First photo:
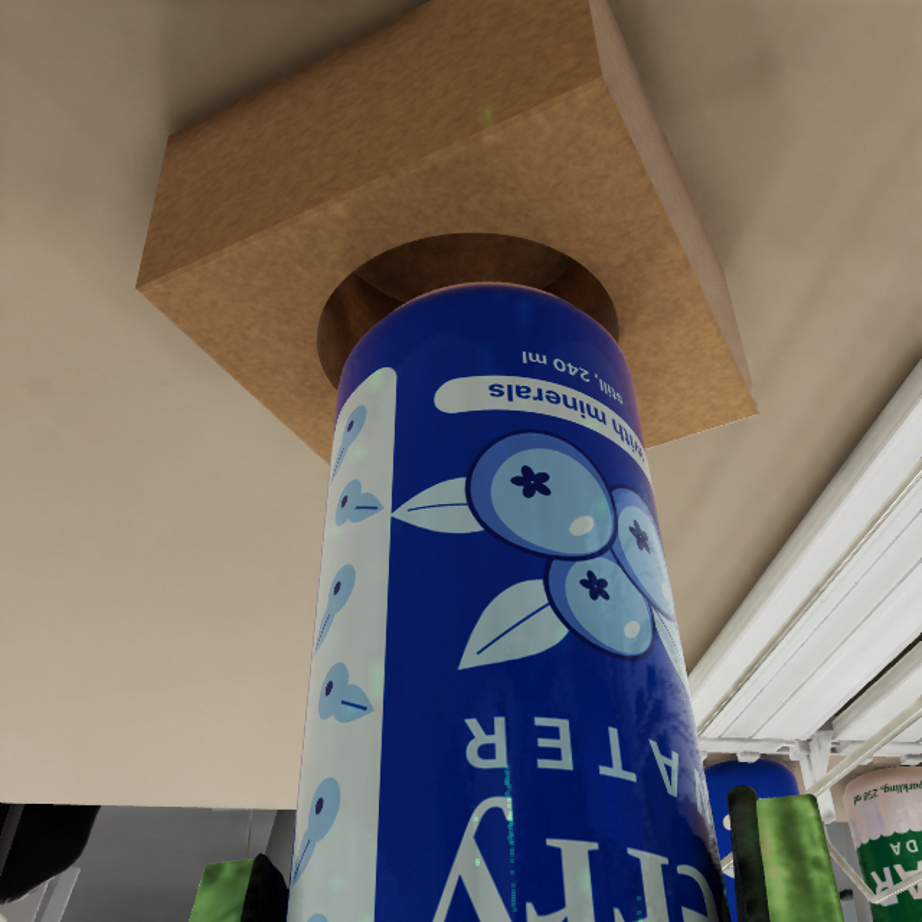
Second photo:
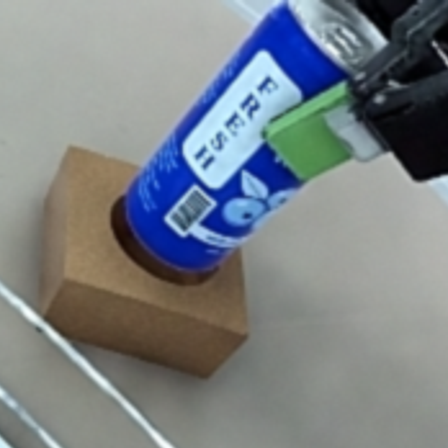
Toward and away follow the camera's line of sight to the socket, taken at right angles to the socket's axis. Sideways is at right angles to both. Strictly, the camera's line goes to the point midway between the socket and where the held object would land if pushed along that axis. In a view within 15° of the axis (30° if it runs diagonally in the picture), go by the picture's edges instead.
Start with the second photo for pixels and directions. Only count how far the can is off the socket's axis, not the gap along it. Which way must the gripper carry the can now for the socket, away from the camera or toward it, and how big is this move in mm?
Away from the camera, 3 mm.
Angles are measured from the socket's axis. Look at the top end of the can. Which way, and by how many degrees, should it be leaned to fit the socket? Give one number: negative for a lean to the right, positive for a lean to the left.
+6°
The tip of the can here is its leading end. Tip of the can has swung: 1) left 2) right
1
